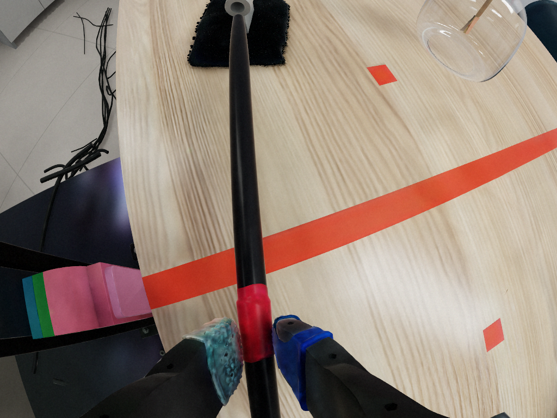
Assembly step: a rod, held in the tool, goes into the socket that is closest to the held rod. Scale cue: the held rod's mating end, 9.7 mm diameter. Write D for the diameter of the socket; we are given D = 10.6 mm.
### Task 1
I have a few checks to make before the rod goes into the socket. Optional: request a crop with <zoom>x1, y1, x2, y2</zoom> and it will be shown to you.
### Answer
<zoom>190, 0, 290, 100</zoom>
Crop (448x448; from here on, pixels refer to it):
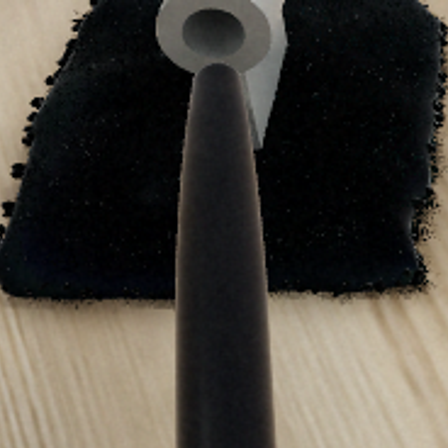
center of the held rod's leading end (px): (216, 74)
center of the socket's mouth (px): (213, 33)
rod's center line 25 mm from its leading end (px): (217, 162)
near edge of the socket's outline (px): (221, 9)
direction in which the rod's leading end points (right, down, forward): [-0.10, -0.94, 0.31]
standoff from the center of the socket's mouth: 15.8 mm
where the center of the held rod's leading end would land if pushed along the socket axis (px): (233, 23)
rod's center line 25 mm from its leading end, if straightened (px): (187, 171)

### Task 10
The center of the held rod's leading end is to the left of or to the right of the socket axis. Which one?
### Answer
right

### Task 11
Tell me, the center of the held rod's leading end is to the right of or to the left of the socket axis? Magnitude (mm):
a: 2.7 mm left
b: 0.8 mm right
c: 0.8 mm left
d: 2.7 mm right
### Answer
d

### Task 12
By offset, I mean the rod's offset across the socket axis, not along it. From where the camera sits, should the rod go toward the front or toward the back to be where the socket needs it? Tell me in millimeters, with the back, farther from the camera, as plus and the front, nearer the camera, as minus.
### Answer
+3.2 mm

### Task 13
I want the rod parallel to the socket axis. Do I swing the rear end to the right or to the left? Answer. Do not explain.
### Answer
left

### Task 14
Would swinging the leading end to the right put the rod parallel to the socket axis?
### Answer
yes

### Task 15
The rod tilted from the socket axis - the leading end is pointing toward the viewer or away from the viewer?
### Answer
away
